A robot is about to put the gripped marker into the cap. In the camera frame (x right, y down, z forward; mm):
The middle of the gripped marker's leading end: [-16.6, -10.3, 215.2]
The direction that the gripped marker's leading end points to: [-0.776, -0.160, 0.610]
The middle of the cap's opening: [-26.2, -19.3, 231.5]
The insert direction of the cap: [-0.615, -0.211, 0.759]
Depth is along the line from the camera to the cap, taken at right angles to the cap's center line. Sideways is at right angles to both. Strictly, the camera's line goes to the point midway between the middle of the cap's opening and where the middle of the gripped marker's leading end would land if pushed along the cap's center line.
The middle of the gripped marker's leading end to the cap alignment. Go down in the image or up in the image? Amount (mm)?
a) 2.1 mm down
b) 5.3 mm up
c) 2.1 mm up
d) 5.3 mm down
b

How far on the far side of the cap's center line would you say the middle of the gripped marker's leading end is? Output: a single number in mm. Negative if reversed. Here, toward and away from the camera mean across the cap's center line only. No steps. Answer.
-1.8

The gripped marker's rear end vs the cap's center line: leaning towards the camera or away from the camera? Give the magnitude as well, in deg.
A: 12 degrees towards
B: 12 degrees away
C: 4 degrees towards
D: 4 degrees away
B
